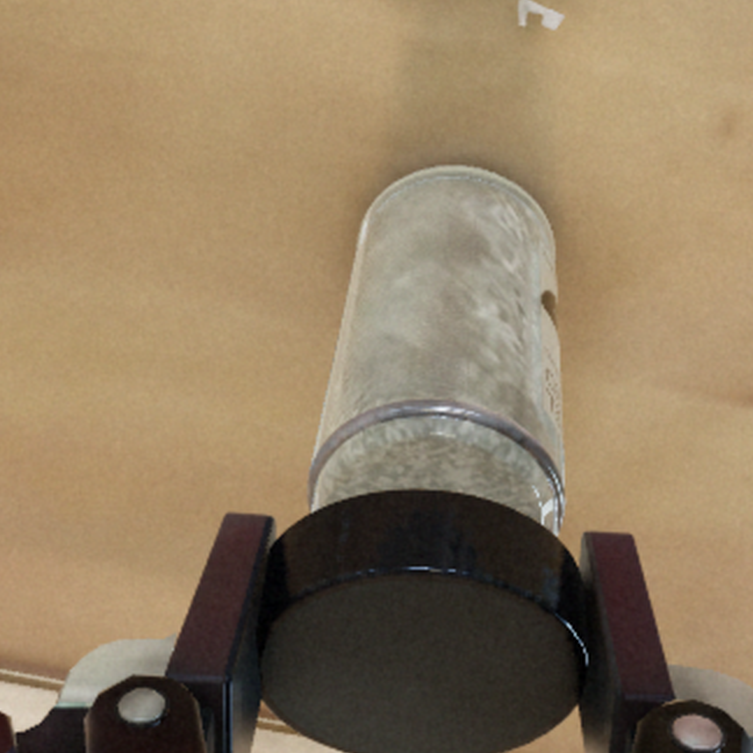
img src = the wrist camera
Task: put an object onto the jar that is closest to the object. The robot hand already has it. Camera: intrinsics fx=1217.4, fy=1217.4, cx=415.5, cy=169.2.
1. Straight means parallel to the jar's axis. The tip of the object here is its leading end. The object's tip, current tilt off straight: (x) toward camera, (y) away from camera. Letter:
x
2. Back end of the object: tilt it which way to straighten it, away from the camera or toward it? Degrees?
Toward the camera, 5°
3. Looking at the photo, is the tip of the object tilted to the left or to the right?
To the left.
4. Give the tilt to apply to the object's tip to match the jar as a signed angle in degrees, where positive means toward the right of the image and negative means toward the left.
+3°
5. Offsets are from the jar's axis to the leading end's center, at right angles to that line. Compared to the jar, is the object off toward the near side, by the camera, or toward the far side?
Toward the near side, 15.9 mm.
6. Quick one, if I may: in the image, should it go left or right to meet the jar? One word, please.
right
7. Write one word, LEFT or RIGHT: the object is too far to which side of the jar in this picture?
LEFT
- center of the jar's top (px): [430, 557]
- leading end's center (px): [420, 593]
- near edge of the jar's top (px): [438, 465]
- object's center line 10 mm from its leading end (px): [418, 660]
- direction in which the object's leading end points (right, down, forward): [0.03, -0.59, 0.81]
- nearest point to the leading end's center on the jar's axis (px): [420, 668]
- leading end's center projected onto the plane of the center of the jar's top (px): [430, 484]
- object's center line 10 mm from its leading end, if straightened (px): [414, 656]
